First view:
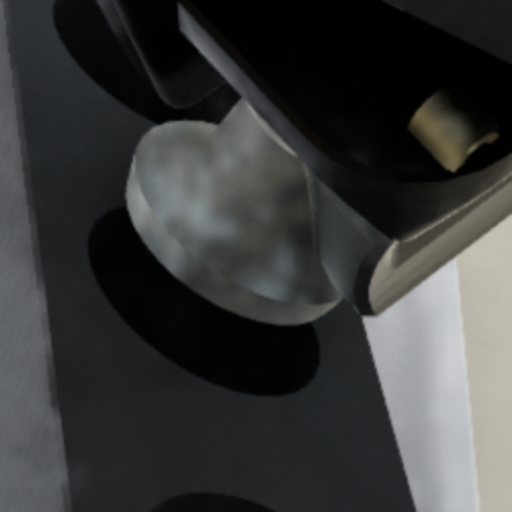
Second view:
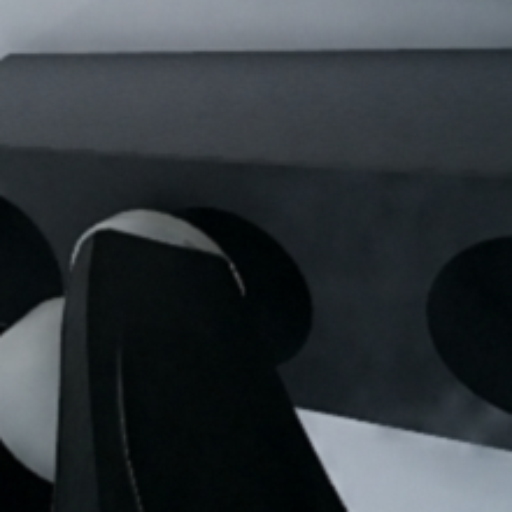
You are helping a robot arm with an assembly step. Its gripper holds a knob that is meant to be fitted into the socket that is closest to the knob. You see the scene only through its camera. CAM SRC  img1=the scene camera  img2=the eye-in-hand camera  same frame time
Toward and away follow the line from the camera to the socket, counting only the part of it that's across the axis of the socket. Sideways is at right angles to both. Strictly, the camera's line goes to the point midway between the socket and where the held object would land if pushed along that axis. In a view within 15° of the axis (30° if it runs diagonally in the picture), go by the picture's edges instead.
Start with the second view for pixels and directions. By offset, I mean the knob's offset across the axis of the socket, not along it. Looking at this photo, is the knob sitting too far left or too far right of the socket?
It's sitting too far left.
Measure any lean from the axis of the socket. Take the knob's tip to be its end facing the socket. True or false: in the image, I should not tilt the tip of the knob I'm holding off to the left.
True
